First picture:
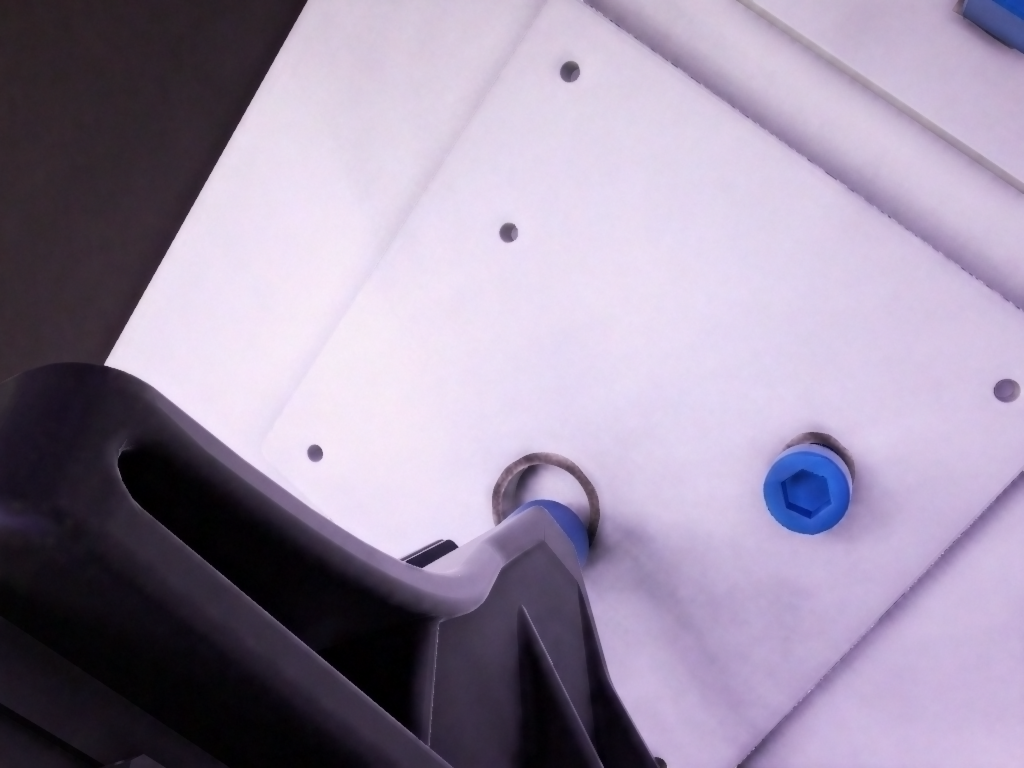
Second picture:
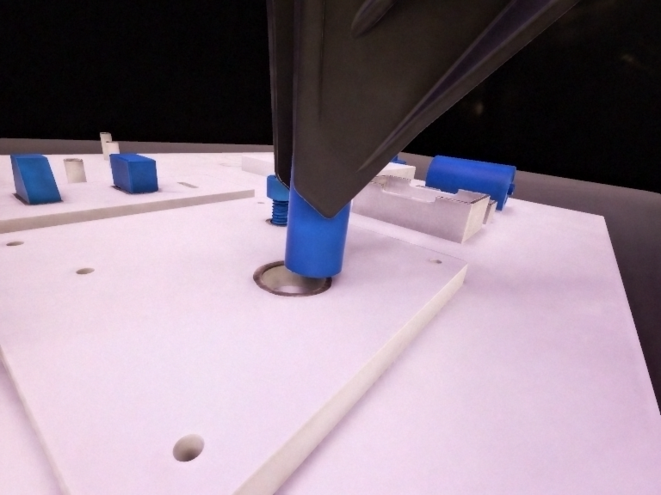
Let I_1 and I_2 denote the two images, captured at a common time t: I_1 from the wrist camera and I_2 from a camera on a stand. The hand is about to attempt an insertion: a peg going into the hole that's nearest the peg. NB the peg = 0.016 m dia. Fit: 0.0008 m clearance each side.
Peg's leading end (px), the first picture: (546, 541)
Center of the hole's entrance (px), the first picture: (544, 510)
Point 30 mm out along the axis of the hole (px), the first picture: (483, 552)
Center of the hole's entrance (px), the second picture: (293, 276)
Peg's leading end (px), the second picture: (313, 266)
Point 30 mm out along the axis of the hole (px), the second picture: (300, 166)
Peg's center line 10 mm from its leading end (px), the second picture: (316, 232)
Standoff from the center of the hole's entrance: 2.9 mm
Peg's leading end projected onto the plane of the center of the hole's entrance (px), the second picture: (312, 276)
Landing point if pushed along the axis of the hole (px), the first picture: (551, 537)
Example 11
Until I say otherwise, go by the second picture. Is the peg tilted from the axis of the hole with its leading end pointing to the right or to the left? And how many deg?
1° left
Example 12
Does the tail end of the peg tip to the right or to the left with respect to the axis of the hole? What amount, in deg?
1° right
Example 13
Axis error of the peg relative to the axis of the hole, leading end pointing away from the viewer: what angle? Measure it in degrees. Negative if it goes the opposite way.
-3
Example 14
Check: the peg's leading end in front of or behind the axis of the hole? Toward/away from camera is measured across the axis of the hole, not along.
Behind
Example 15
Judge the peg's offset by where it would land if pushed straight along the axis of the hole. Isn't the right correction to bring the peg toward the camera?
Yes
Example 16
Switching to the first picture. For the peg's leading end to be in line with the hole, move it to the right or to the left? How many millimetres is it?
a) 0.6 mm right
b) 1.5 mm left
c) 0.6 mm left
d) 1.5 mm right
b
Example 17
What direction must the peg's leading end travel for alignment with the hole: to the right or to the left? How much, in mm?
1.5 mm left
